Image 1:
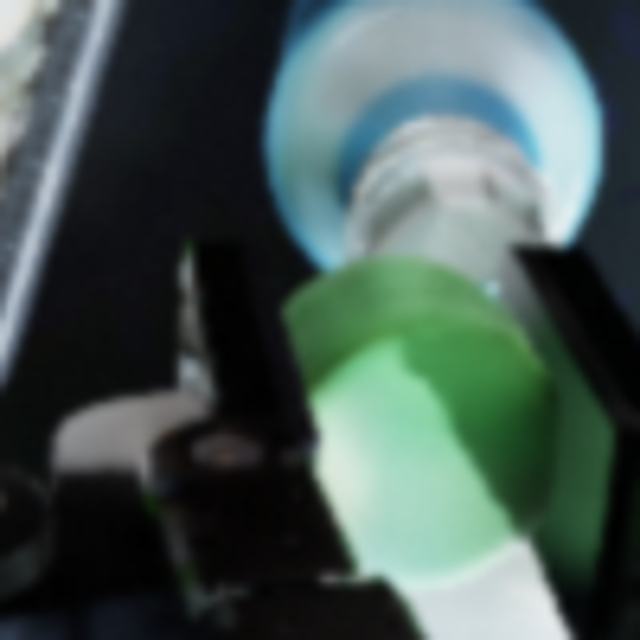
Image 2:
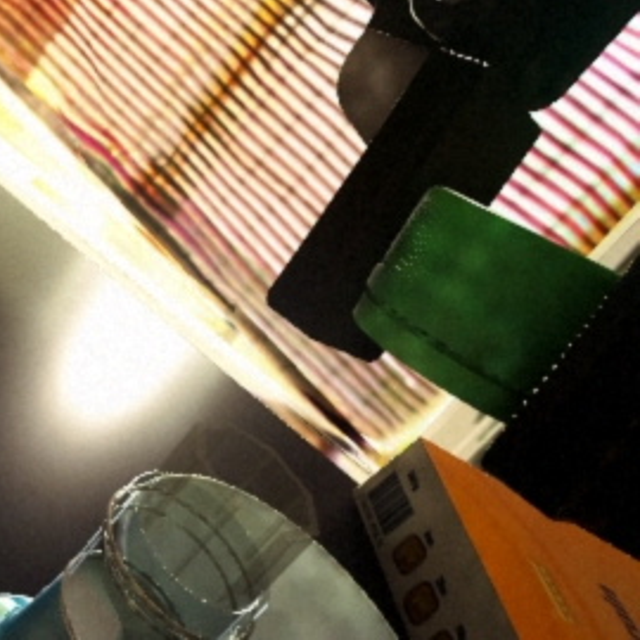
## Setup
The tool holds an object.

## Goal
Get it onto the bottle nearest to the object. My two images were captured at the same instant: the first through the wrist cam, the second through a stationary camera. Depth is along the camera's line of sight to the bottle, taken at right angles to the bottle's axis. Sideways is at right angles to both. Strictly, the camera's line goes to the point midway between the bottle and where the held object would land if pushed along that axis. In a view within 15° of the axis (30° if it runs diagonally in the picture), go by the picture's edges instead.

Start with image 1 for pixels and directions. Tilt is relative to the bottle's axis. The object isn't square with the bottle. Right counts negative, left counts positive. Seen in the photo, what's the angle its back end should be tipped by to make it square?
9.1°
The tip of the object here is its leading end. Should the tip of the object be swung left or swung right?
It should be swung right.
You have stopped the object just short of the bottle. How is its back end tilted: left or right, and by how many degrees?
Right, 9.1°
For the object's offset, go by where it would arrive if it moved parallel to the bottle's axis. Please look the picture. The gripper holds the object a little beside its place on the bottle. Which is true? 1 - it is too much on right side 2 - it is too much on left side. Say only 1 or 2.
2
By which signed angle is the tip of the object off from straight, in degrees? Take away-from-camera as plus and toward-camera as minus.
-2.2°
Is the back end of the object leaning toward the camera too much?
No
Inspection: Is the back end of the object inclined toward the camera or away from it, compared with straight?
The back end is inclined 2.2° away from the camera.
